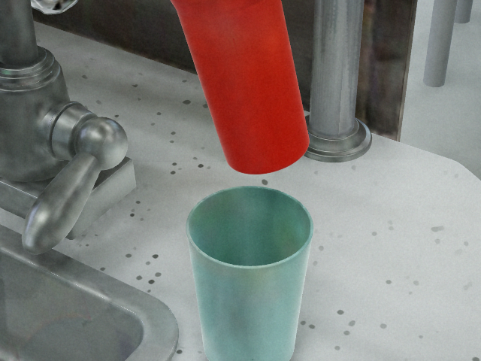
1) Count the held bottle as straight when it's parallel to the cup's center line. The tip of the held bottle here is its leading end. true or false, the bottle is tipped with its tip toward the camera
true
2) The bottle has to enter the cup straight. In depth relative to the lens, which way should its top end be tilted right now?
Toward the lens
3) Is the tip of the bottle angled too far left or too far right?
Too far right
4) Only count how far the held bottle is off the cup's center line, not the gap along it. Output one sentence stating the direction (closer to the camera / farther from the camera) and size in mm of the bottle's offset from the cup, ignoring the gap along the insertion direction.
The bottle is 7 mm farther from the camera.
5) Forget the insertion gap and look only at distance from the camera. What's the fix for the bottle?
Move it toward the camera.
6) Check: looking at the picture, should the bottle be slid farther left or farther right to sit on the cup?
Farther left
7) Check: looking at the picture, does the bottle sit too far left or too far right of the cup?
Too far right
